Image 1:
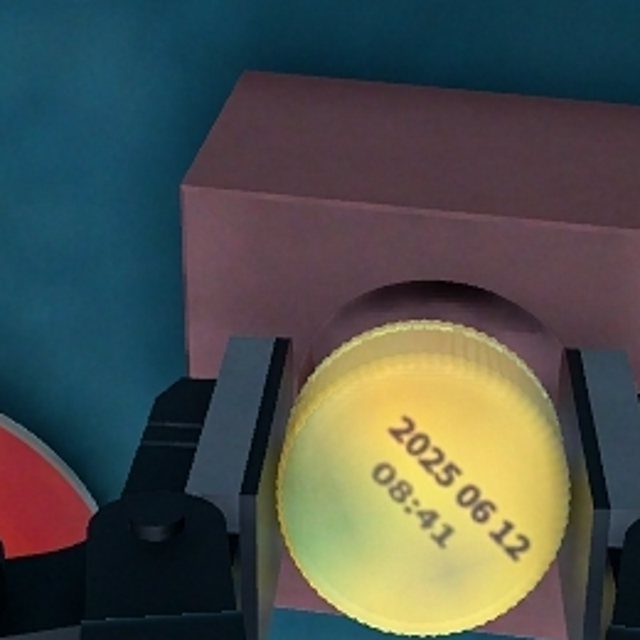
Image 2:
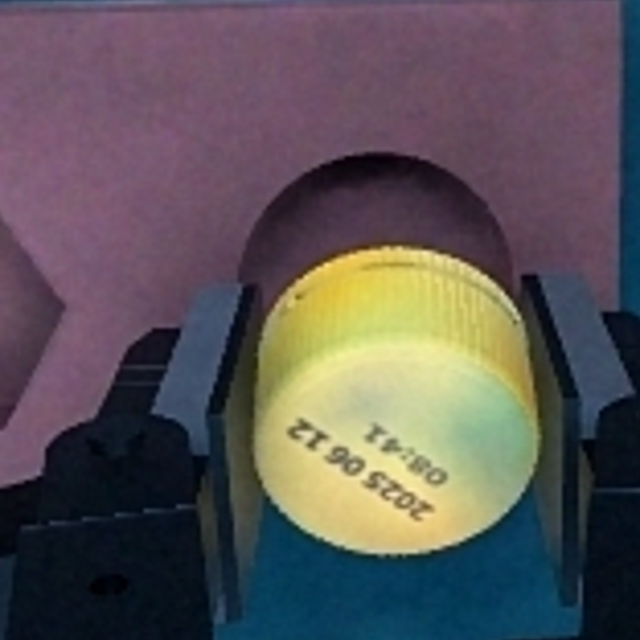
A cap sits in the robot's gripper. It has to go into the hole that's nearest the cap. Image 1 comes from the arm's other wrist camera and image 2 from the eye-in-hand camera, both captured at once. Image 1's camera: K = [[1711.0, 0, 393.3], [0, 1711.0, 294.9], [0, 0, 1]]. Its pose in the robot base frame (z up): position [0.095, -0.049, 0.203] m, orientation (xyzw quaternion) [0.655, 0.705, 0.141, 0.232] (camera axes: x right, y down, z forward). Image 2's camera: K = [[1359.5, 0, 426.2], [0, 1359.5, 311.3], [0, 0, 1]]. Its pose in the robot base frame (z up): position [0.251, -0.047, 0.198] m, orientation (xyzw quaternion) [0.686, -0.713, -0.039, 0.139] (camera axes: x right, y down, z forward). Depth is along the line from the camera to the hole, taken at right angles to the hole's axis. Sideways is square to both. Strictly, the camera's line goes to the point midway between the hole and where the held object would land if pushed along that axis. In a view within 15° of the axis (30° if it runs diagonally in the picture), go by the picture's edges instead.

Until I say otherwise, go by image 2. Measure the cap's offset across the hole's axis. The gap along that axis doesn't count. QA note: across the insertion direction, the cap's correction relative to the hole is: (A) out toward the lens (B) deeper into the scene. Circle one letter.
A
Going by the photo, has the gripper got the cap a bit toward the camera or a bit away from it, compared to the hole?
A bit away from the camera, 4.0 mm.
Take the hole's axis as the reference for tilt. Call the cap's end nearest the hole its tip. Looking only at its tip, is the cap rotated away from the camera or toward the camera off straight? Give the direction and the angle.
Toward the camera, 17°
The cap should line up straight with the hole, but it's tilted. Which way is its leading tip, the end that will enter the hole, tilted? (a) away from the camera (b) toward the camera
b
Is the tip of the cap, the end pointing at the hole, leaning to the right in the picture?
Yes
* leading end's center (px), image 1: [423, 455]
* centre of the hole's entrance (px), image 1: [438, 405]
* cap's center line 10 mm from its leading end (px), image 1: [423, 481]
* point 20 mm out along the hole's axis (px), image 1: [417, 506]
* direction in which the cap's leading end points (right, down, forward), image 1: [0.02, -0.18, 0.98]
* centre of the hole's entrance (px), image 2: [377, 290]
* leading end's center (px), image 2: [394, 360]
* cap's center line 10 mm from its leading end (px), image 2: [395, 416]
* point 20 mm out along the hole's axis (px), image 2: [397, 333]
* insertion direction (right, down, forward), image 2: [-0.14, -0.25, 0.96]
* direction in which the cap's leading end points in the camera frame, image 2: [-0.04, -0.57, 0.82]
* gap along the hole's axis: 16.3 mm
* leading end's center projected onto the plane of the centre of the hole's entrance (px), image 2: [378, 324]
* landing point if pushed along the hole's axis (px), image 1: [440, 375]
